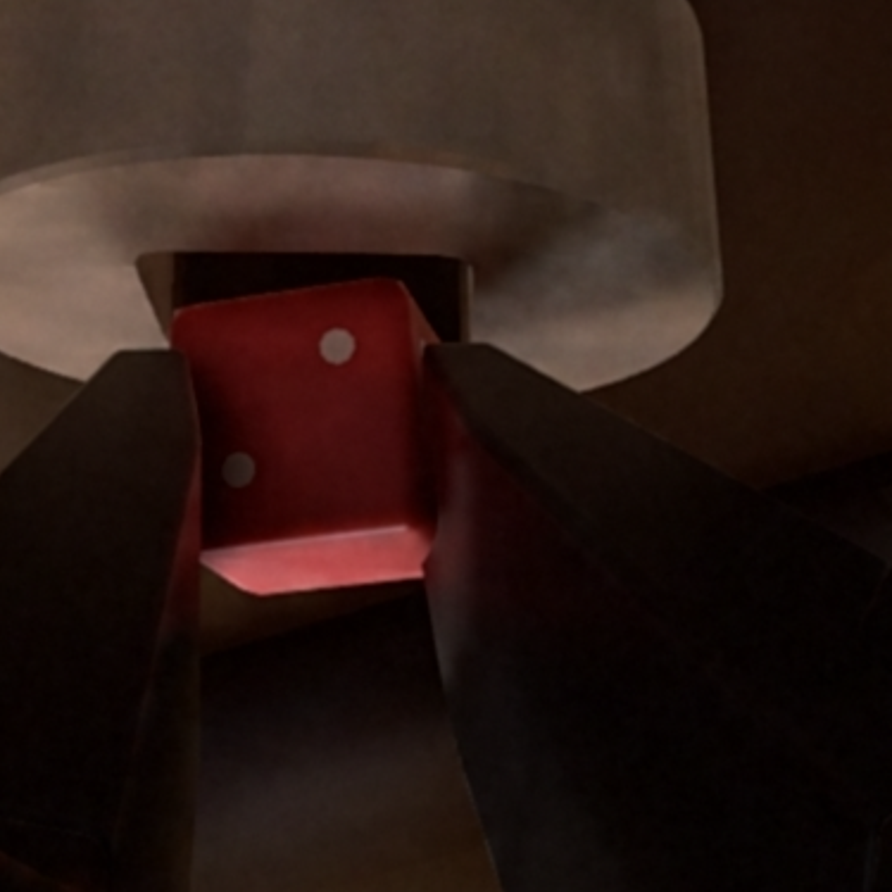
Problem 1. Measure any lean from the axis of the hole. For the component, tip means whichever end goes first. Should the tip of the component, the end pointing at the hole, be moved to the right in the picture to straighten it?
Yes

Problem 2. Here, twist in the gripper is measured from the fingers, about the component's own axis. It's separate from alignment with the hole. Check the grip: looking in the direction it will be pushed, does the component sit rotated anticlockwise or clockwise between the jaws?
It sits rotated anticlockwise between the jaws.

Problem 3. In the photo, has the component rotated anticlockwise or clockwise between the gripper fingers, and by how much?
It has rotated 20° anticlockwise between the fingers.

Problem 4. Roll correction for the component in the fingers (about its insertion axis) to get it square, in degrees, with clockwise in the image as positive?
20°

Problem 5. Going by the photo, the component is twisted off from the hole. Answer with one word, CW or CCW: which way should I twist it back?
CW
